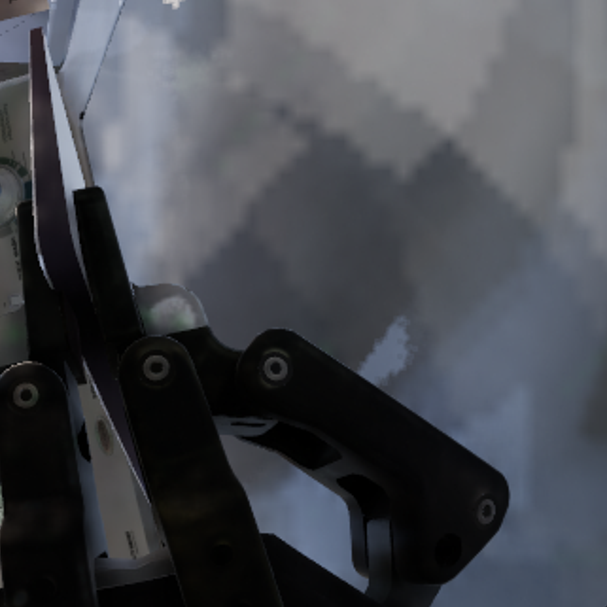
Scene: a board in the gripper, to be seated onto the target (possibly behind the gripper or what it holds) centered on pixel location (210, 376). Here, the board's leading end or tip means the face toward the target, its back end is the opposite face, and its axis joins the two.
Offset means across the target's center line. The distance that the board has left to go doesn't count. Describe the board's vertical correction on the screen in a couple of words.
Move it down

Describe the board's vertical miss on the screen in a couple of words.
Too far up

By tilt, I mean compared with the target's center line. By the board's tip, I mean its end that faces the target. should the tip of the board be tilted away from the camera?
yes

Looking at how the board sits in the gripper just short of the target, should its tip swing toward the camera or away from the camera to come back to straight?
Its tip should swing 13° away from the camera.

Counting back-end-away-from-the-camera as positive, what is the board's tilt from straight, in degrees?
13 degrees

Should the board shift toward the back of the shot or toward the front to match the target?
Toward the front
